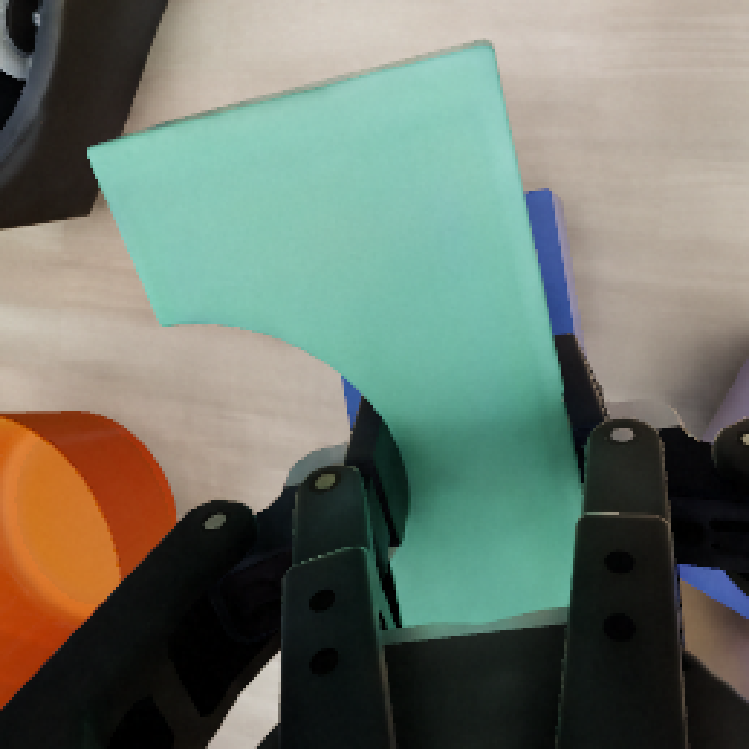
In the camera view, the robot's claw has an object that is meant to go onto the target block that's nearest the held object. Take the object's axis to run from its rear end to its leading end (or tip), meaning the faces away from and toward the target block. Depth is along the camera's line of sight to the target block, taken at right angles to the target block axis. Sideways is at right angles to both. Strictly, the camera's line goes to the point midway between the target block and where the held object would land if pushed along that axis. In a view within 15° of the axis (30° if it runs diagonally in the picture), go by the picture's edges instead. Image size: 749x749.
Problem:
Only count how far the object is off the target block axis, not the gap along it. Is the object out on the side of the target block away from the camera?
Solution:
Yes
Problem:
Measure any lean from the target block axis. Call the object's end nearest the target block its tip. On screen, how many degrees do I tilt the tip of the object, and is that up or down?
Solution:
21°, down
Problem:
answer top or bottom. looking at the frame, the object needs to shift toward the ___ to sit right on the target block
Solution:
top
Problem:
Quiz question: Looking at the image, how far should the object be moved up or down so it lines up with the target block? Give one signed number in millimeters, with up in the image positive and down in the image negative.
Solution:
+5.1 mm
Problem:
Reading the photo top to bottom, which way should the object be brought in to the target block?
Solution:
Toward the top
